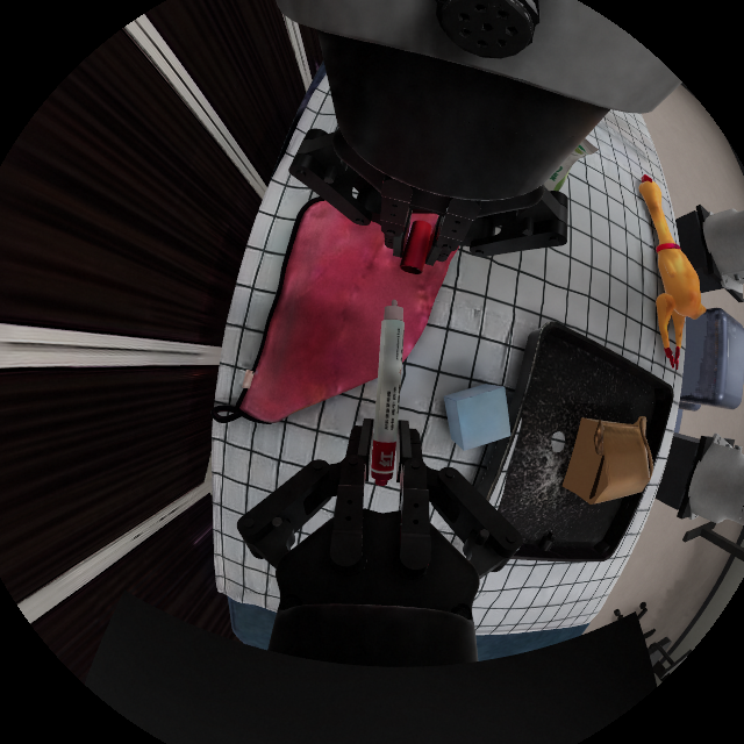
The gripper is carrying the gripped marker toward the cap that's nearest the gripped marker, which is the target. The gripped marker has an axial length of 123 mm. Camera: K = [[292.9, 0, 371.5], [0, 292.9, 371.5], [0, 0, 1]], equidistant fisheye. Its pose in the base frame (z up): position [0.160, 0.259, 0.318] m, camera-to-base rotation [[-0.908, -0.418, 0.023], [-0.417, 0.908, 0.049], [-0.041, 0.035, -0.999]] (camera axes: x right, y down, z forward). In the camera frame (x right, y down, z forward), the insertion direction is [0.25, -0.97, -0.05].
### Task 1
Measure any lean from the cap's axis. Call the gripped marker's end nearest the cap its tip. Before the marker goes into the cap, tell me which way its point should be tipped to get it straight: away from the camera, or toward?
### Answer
Toward
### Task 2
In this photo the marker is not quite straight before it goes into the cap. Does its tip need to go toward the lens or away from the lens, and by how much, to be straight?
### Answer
Toward the lens, 5°
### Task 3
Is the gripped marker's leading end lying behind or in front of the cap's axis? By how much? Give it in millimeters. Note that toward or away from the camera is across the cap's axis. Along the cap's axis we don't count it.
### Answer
Hard to tell from this view: somewhere between 4.0 mm in front and 7.0 mm behind. A closer look or another angle would help.
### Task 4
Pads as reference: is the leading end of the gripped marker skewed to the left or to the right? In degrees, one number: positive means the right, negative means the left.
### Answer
1
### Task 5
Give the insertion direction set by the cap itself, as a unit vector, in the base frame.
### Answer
[0.17, -0.99, 0.00]
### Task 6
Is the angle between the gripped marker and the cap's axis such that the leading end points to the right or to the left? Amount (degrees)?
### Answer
left, 11 degrees
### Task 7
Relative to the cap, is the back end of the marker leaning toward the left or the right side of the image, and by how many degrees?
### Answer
Toward the right side, 11 degrees
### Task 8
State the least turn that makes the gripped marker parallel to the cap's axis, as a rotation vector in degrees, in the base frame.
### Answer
[-4, -1, -11]
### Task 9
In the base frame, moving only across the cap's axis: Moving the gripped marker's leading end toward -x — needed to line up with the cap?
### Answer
yes
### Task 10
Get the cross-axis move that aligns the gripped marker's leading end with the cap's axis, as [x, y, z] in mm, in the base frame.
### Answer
[-5.7, -1.0, 0.2]
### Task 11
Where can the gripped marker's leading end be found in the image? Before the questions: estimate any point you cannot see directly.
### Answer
(394, 299)
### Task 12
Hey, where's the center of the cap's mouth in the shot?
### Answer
(411, 270)
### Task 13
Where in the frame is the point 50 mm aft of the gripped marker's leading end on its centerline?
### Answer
(389, 374)
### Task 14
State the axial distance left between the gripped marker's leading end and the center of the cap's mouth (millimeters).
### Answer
23.0 mm
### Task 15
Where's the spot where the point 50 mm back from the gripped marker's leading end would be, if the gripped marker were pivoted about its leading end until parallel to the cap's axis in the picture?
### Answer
(375, 372)
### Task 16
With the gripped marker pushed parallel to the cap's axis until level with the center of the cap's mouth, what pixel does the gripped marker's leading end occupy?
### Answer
(402, 268)
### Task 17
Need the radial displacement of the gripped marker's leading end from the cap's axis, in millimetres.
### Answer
5.8 mm
